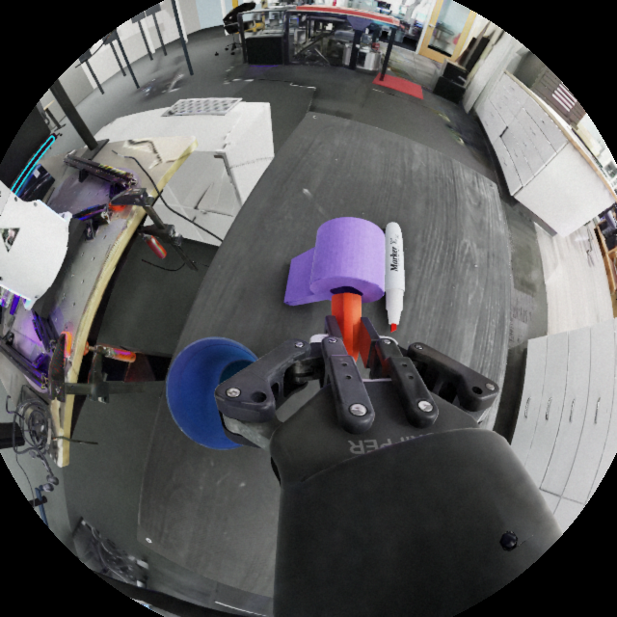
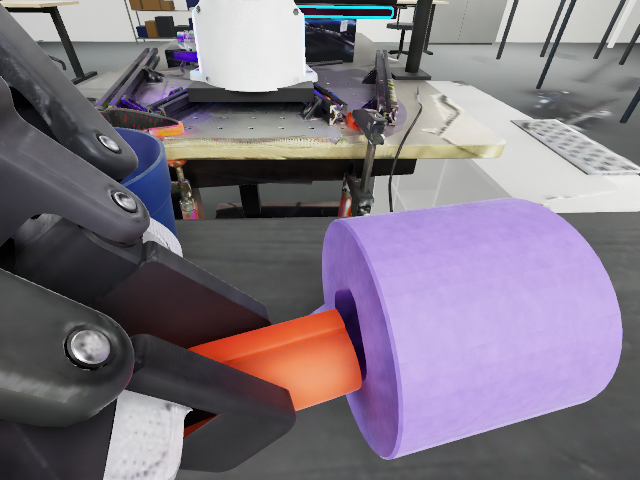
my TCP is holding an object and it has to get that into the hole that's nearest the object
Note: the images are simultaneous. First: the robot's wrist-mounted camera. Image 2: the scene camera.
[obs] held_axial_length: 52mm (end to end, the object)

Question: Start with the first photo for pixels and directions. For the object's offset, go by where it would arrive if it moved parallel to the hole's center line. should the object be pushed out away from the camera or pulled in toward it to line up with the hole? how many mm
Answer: pulled in toward the camera, 4.8 mm

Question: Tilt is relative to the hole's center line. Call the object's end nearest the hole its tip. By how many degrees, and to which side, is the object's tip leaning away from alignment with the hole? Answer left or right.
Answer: 6 degrees, left

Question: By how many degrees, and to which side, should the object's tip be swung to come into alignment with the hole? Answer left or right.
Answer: 6 degrees, right

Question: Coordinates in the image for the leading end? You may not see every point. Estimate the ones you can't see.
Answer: [346, 296]

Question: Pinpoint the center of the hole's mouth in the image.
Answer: [346, 292]

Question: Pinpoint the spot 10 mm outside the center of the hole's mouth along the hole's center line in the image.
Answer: [345, 305]

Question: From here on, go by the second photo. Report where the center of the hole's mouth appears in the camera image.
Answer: [348, 329]

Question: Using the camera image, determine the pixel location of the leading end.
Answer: [342, 344]

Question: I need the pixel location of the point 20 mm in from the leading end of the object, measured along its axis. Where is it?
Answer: [266, 367]

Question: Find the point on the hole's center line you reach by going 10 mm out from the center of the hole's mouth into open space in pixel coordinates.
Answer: [310, 337]

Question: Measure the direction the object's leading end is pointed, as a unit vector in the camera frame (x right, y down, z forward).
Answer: [0.94, -0.19, 0.28]

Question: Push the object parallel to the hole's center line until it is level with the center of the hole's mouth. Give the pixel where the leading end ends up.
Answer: [348, 343]

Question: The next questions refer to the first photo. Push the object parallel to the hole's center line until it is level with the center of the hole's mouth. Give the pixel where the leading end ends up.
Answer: [346, 294]

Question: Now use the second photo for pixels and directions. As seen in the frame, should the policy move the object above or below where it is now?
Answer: Above
